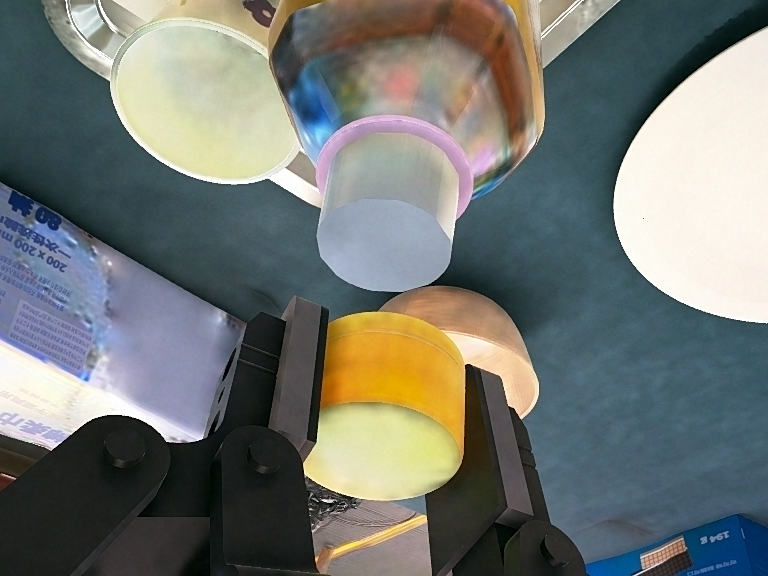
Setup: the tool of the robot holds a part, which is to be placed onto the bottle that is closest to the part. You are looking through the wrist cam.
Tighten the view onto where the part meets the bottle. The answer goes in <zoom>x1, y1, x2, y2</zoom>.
<zoom>230, 140, 630, 540</zoom>
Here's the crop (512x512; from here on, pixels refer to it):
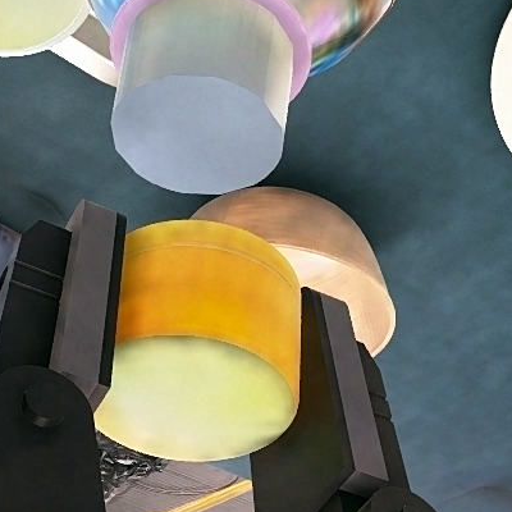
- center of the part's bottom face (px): (196, 291)
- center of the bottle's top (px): (196, 138)
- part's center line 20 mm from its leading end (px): (186, 400)
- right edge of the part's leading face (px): (299, 303)
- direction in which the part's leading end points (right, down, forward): [0.07, -0.69, 0.72]
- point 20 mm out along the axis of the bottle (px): (181, 241)
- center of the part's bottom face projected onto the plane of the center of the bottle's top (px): (208, 202)
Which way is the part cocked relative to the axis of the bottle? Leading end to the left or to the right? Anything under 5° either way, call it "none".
none
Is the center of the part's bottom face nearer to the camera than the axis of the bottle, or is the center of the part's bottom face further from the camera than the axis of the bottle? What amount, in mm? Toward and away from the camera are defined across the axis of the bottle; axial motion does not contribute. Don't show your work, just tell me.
further, 15 mm
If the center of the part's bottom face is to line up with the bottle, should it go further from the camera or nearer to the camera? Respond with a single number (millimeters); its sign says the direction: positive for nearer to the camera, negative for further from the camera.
15
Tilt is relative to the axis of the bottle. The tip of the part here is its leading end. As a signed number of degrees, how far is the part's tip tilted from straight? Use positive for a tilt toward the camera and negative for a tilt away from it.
-7°
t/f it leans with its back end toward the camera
true
